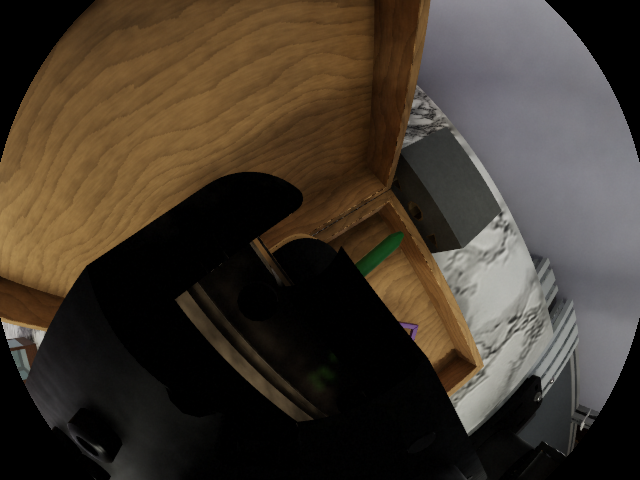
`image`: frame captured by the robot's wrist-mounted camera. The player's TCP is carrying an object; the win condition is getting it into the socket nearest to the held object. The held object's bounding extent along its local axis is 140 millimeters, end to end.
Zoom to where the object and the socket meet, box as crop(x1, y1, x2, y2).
crop(350, 160, 450, 260)
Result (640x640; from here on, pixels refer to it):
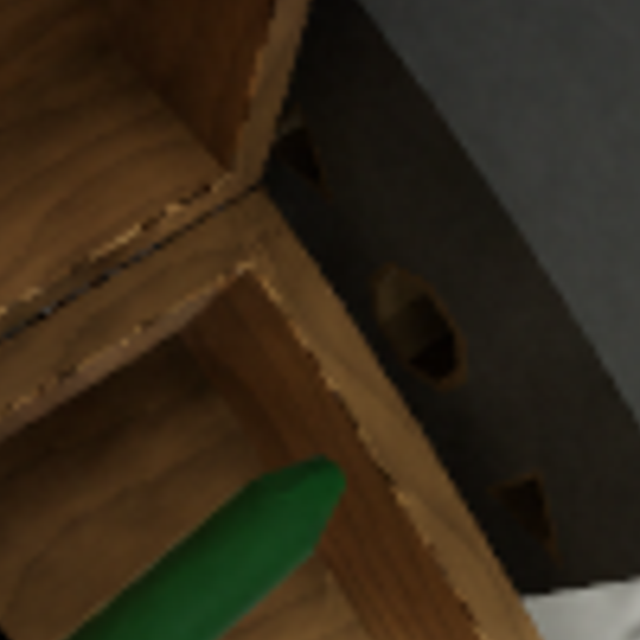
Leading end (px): [330, 470]
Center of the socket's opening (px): [417, 328]
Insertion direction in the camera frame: [0.85, -0.53, 0.09]
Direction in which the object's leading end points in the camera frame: [0.78, -0.58, 0.24]
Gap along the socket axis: 16 mm
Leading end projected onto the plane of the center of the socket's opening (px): [448, 386]
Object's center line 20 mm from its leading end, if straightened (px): [161, 587]
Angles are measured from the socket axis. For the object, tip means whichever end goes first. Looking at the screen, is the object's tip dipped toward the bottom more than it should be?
No
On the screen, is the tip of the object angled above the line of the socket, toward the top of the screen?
Yes
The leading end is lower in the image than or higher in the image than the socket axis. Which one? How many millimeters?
Lower, 6 mm
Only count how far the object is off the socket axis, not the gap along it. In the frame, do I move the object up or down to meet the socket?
up
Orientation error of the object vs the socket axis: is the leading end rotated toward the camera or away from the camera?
Away
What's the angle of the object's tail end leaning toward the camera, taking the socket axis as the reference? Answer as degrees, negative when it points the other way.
8
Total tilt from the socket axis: 10°
